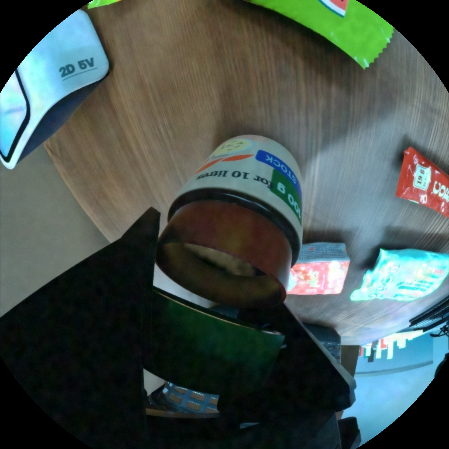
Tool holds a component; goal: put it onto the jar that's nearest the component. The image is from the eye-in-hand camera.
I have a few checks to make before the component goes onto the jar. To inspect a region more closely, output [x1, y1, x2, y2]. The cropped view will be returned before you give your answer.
[100, 169, 380, 449]
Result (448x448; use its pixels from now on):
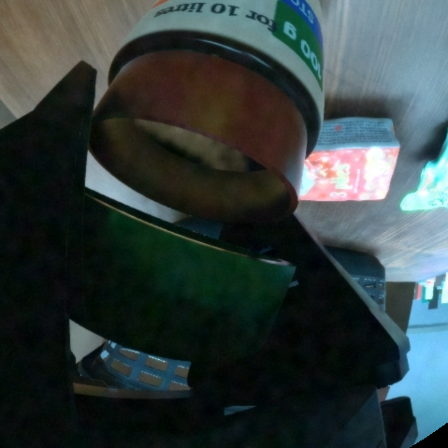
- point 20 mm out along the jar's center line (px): (155, 255)

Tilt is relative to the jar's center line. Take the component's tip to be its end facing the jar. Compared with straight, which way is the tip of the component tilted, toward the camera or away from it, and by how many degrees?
Toward the camera, 13°

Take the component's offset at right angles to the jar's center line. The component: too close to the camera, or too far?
Too far

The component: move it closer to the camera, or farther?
Closer
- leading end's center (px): (166, 224)
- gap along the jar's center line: 1.10 cm
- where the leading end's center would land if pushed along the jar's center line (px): (181, 187)
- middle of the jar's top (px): (183, 184)
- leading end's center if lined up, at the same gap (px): (168, 222)

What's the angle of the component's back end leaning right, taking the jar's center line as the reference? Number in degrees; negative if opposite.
0
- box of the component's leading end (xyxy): [43, 168, 296, 265]
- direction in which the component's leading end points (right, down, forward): [0.34, -0.83, 0.43]
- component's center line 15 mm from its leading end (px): (146, 275)
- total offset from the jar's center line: 0.29 cm
